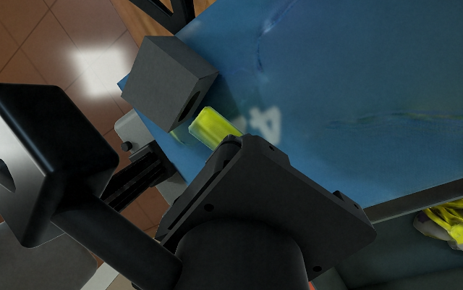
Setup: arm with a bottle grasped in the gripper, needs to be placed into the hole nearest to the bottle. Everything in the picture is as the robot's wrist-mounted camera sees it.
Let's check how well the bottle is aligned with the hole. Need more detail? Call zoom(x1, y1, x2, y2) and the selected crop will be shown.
zoom(130, 60, 230, 160)
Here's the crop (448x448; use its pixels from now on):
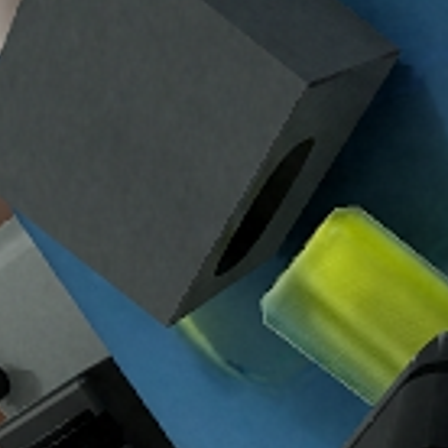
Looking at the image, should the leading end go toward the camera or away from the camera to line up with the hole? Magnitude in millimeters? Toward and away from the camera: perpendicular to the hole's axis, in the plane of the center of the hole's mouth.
Can't tell exactly from this view: probably between 7 mm toward and 4 mm away. A closer look or another angle would help.
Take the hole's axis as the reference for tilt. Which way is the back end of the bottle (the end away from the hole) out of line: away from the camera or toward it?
Away from the camera
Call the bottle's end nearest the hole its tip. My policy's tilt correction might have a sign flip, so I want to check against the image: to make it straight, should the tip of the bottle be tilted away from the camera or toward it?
The tip should be tilted away from the camera.
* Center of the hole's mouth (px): (264, 208)
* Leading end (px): (296, 255)
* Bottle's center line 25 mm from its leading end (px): (409, 343)
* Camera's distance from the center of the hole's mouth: 18.8 cm
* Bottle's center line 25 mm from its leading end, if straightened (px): (410, 344)
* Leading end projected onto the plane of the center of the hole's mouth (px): (252, 220)
